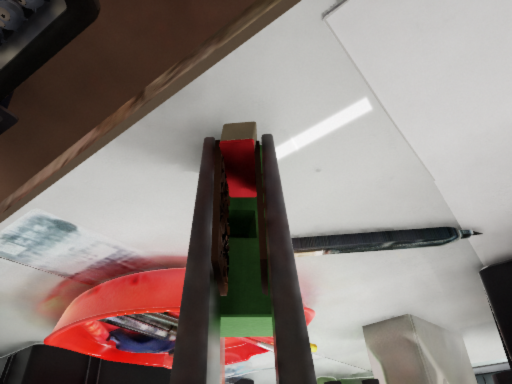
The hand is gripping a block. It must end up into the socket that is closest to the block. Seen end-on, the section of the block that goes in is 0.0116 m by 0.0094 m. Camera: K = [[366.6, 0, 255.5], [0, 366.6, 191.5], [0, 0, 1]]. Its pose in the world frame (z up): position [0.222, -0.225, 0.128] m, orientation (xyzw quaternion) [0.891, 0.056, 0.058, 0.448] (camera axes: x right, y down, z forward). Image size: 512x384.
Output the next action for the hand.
Swing the block's tail end 11° right and 4° farther from the camera, pivoting on its leading end. Twist it 9° counterclockwise, as seen from its tail end. Move the block 10.3 mm closer to the camera. Then slide it straight in.
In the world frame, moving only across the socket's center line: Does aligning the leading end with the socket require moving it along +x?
No
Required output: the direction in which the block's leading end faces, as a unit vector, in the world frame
[0.20, -0.98, -0.02]
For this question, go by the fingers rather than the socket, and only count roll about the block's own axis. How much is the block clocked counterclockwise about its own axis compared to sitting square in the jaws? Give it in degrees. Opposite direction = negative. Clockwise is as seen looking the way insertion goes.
-8
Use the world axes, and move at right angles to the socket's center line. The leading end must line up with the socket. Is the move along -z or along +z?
+z
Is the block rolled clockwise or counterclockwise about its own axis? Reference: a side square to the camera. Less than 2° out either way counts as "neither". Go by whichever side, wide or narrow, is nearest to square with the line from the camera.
Clockwise
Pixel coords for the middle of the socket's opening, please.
(237, 223)
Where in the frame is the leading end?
(244, 188)
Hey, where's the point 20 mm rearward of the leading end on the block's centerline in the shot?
(240, 157)
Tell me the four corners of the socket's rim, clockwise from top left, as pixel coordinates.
(218, 208), (255, 210), (256, 238), (218, 237)
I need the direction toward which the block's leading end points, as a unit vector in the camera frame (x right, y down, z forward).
[0.05, 0.57, 0.82]
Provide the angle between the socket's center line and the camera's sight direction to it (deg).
32
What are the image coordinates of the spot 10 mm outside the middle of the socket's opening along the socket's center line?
(239, 210)
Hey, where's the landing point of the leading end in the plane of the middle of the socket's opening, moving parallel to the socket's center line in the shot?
(241, 203)
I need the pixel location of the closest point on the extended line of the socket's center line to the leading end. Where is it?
(240, 208)
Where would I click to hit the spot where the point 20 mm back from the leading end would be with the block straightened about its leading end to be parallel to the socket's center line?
(251, 156)
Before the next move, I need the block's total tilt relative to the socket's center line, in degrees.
12
